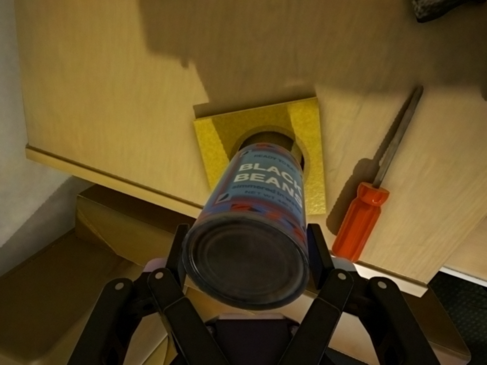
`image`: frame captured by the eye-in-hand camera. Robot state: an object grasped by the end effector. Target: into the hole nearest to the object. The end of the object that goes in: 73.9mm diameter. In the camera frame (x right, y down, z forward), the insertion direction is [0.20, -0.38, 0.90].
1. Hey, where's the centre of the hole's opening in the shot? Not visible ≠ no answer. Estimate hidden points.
[268, 166]

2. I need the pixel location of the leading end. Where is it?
[264, 178]

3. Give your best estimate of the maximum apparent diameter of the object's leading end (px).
76 px

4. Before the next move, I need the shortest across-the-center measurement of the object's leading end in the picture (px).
67 px

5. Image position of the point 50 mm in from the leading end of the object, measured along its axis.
[257, 207]

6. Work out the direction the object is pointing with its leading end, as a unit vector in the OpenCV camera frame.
[0.19, -0.47, 0.86]

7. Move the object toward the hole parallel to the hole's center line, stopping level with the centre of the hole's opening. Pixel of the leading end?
[267, 169]

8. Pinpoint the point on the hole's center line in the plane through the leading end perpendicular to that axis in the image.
[265, 174]

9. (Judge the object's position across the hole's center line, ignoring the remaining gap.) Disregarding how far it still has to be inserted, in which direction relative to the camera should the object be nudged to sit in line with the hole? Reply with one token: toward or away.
toward

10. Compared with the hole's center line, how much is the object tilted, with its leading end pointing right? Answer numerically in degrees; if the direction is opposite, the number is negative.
-2

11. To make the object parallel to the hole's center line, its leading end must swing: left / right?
Right

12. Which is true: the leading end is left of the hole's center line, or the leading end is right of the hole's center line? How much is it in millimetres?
Left, 0.1 mm

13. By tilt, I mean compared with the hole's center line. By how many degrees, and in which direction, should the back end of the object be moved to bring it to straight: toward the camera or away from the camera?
5°, toward the camera

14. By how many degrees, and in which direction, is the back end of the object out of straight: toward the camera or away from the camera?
5°, away from the camera
